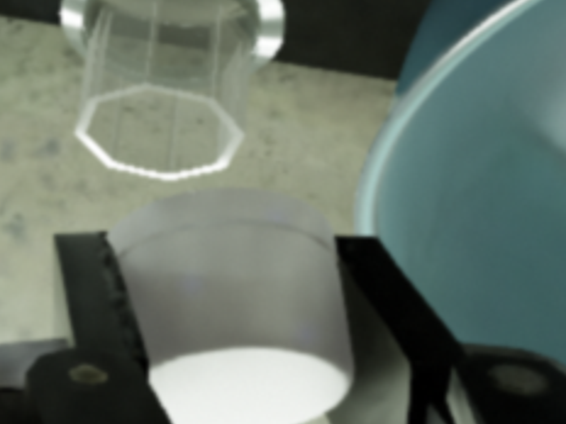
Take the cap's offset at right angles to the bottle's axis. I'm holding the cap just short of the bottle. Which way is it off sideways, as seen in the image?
Right.

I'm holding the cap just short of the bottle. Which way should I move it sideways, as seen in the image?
Left.

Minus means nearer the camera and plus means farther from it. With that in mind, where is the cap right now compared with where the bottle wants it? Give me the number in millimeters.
-5.8 mm

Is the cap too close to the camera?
Yes.

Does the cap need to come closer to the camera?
No.

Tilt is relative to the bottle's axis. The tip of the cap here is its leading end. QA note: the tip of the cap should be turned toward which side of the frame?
Right

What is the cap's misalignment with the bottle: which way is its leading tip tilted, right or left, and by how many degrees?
Left, 10 degrees

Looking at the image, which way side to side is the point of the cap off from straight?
Left
